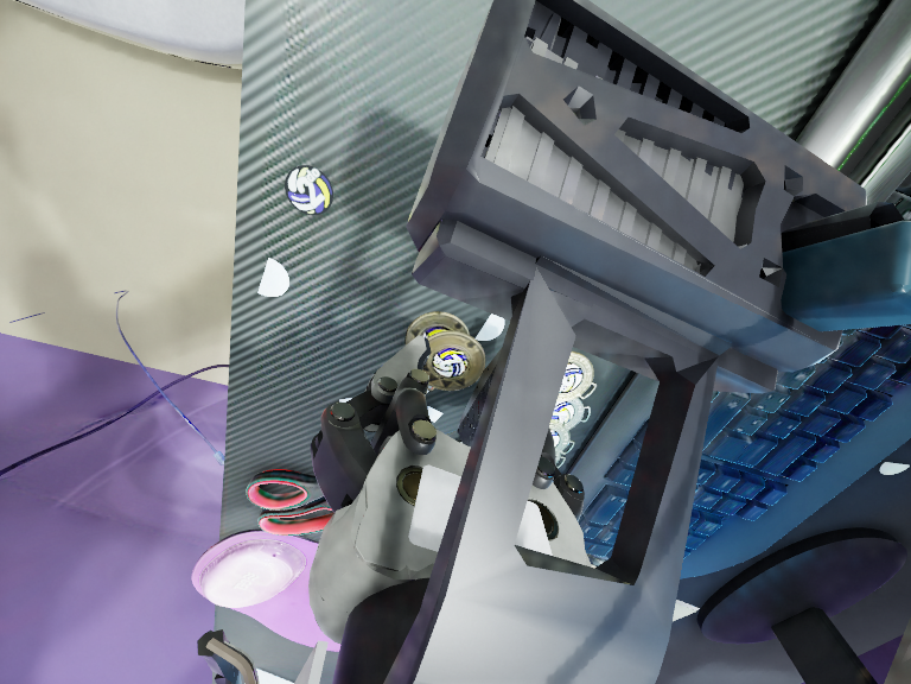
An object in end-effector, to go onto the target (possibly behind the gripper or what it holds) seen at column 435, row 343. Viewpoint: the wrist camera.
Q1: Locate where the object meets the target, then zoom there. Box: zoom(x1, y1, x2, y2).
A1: zoom(390, 270, 530, 410)
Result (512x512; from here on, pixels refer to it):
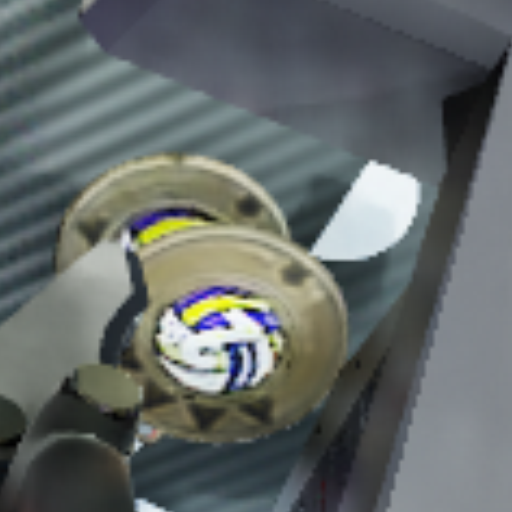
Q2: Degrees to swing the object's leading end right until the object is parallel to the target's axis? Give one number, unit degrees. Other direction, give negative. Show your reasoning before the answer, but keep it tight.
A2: Leading end at (211, 341)
10 mm back along its center line: (211, 382)
If it were straight, that would be at (211, 382)
The difference has a component of 0.1 px left
At about 7.16 px/mm, that's 0.1 / 7.16 = 0.0 mm
Its rear end leans asin(0.0 / 10) = 0° that way
Final answer: 0
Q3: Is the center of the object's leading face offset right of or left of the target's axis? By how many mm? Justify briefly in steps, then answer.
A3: Leading end at (211, 341), target at (165, 271)
Gap along the axis ≈ 19.1 mm
Pushed straight on, it lands at (210, 271)
Its miss has a component of 44.7 px right
Scale that way ≈ 6.37 px/mm
Offset = 44.7 / 6.37 = 7.0 mm
Final answer: 7.0 mm right
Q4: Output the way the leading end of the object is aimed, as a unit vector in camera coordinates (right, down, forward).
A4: [-0.02, -0.53, 0.85]
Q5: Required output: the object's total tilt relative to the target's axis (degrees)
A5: 0
